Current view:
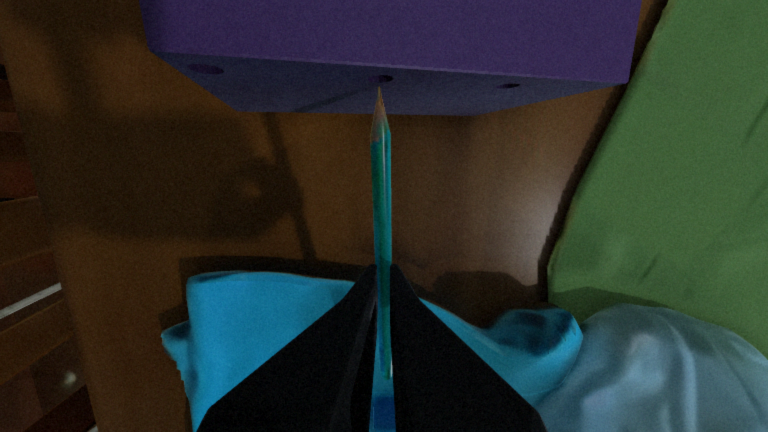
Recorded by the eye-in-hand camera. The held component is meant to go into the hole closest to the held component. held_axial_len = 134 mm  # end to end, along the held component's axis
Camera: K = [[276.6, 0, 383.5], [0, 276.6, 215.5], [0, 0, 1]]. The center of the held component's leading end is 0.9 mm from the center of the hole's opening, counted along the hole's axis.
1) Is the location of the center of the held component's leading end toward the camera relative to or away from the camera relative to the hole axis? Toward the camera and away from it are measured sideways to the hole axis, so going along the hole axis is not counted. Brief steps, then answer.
Leading end at (379, 86), hole at (380, 79)
Gap along the axis ≈ 0.9 mm
Pushed straight in, it lands at (379, 83)
Its miss has a component of 4.1 px away from the camera
Scale that way ≈ 0.87 px/mm
Offset = 4.1 / 0.87 = 4.7 mm
=> Away
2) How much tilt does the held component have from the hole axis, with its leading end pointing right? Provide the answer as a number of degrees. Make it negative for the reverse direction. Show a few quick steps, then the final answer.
Leading end at (379, 86)
50 mm back along its center line: (382, 233)
If it were straight, that would be at (382, 248)
The difference has a component of 0.3 px right
At about 2.82 px/mm, that's 0.3 / 2.82 = 0.1 mm
Its back end leans asin(0.1 / 50) = 0° that way
=> 0
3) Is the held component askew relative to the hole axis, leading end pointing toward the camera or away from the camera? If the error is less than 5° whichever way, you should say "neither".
Toward
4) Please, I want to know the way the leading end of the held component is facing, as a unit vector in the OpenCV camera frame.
[-0.02, -0.89, -0.46]
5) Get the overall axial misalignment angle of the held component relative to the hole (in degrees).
14°
